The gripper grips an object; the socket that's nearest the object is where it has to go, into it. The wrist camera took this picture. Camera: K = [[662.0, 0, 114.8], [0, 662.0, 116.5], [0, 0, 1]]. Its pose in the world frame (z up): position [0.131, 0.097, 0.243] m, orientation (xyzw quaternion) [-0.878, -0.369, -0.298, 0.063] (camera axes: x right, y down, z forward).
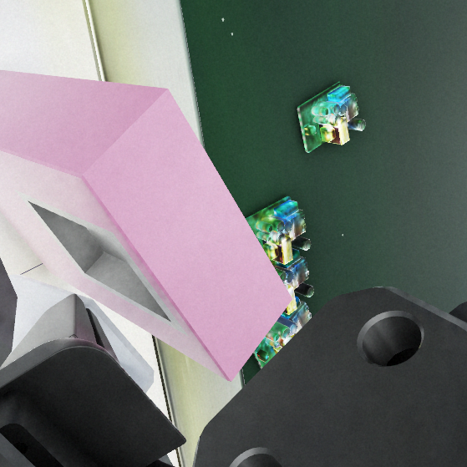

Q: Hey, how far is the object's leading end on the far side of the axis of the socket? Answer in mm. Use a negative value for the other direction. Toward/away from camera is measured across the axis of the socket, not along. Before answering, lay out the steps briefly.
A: Leading end at [82, 318], socket at [95, 258]
Gap along the axis ≈ 14.8 mm
Pushed straight in, it lands at [113, 284]
Its miss has a component of 6.8 px away from the camera
Scale that way ≈ 0.66 px/mm
Offset = 6.8 / 0.66 = 10.3 mm
Answer: +10.3
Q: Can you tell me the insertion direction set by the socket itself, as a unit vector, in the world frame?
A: [0.10, 1.00, 0.00]
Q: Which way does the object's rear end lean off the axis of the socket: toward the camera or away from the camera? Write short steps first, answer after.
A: If it were straight, the object would be seen about 82° from end-on
It's seen about 78° from end-on
Its rear end leans 82 - 78 = 4° toward the camera, so its leading end points away from the camera
Answer: Toward
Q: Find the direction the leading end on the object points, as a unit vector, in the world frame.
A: [0.10, 0.99, -0.08]
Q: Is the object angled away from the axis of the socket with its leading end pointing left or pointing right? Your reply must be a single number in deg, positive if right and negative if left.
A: -3
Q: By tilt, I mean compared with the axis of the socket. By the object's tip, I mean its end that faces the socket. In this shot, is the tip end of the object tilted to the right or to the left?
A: It's tilted to the left.
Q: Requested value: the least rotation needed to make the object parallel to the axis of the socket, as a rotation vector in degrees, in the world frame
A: [5, 0, 0]
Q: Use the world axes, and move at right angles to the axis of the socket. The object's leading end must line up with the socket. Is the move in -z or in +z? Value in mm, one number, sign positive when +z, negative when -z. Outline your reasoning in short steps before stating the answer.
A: Move right ≈ -9.6 mm, along [0.79, -0.08, 0.61]
Move away from the camera ≈ -10.4 mm, along [0.60, -0.06, -0.80]
z: -9.6 × 0.61 + -10.4 × -0.8 = 2.5 mm
Answer: +2.5
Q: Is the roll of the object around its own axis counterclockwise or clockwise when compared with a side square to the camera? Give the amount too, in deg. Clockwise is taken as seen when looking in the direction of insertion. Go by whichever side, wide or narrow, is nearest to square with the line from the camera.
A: 31 degrees clockwise
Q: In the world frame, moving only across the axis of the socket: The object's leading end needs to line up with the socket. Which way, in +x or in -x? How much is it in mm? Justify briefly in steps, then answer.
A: Move right ≈ -9.6 mm, along [0.79, -0.08, 0.61]
Move away from the camera ≈ -10.4 mm, along [0.60, -0.06, -0.80]
x: -9.6 × 0.79 + -10.4 × 0.6 = -13.8 mm
Answer: 13.8 mm -x
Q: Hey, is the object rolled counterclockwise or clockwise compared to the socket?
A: Counterclockwise
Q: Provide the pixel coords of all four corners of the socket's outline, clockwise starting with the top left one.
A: [27, 200], [109, 237], [171, 322], [84, 273]
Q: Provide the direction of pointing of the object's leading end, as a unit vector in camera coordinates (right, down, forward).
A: [0.61, -0.65, 0.45]
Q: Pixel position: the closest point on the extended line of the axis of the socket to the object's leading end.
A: [62, 293]
